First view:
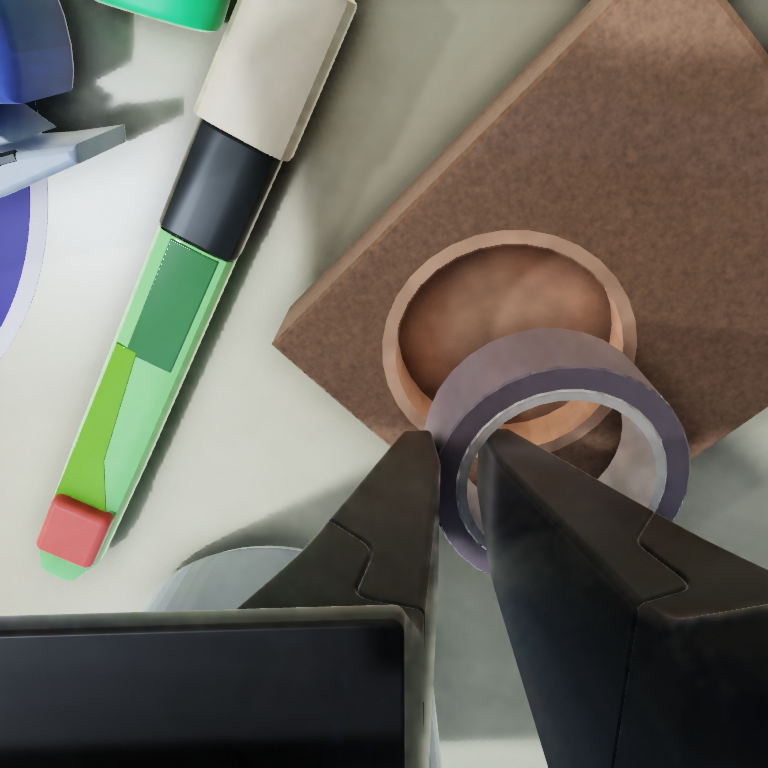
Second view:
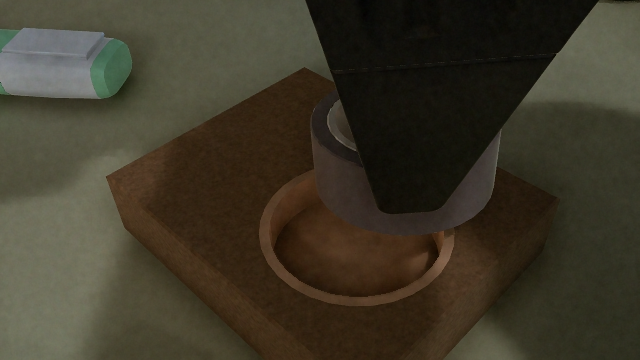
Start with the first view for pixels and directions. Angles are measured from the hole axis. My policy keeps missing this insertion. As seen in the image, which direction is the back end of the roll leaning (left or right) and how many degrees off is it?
Right, 5.8 degrees

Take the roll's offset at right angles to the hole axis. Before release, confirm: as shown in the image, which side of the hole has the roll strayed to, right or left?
Right

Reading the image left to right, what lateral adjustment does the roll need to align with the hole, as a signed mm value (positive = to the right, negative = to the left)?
-2 mm

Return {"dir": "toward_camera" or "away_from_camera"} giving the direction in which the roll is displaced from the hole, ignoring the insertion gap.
{"dir": "away_from_camera"}
